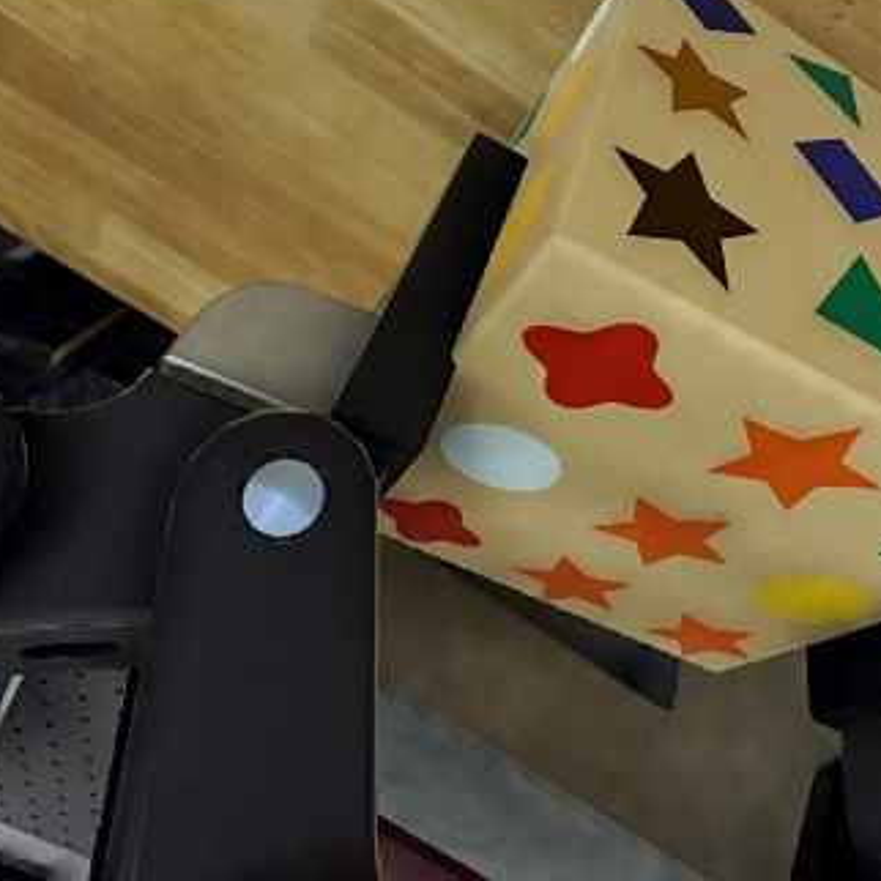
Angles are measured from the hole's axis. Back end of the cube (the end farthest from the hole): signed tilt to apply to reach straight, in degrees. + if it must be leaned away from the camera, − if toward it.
12°
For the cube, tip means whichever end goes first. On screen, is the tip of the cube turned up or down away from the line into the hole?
up
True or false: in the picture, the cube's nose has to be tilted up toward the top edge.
False
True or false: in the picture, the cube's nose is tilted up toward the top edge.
True
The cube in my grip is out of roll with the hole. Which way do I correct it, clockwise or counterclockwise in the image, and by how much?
Clockwise, by 9°.
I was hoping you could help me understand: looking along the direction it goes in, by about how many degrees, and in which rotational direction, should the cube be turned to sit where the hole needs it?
9° clockwise
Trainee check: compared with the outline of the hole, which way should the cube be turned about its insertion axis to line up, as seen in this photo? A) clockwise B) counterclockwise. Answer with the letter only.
A
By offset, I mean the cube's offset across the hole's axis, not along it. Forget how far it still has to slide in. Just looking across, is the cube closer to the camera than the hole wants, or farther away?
closer
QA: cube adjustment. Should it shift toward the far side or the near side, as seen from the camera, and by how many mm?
Far side, 11.6 mm
